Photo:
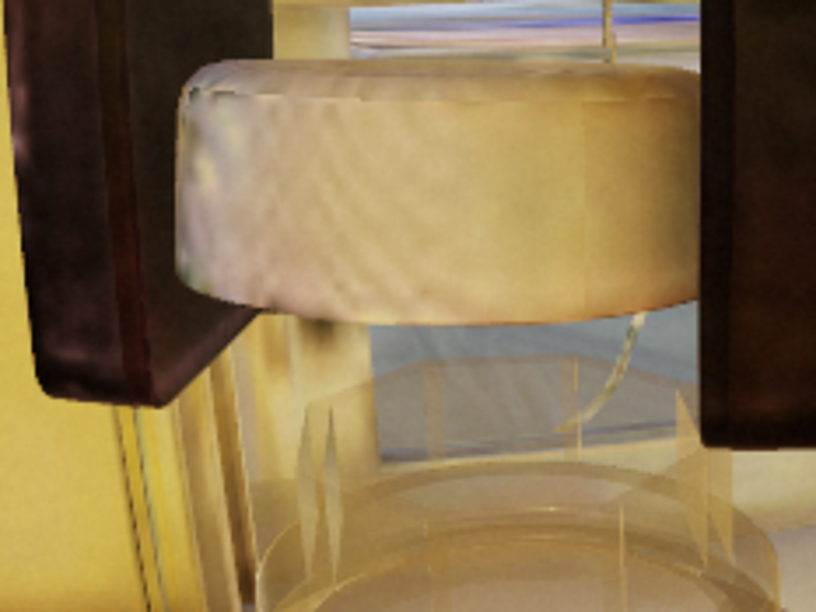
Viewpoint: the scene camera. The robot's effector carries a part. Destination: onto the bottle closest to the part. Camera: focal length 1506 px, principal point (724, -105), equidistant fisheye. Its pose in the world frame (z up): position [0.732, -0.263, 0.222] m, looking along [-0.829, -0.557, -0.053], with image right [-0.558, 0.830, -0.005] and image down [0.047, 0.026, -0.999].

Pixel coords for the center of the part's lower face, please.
(453, 274)
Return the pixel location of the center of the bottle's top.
(510, 427)
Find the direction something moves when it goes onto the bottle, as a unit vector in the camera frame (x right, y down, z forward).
[0.01, 1.00, 0.05]
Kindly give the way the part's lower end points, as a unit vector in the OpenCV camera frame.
[0.00, 1.00, -0.09]
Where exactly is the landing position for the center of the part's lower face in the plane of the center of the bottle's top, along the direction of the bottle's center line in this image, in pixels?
(461, 418)
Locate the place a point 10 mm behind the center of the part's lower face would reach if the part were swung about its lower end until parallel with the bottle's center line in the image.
(446, 88)
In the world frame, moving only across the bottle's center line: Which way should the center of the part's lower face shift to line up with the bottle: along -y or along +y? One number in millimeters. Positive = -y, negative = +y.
-2.9
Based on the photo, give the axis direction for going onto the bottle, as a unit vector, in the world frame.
[0.00, 0.00, -1.00]
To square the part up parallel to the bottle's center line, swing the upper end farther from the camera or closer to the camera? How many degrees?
8° closer
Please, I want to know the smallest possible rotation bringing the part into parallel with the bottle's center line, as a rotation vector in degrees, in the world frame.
[-4, 7, 0]
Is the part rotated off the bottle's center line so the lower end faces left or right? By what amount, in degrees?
2° left
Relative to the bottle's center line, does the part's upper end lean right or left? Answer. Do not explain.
Right
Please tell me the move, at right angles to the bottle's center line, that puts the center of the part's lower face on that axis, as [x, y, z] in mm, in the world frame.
[-0.8, 2.9, 0.0]
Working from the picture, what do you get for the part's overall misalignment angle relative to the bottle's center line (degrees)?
8
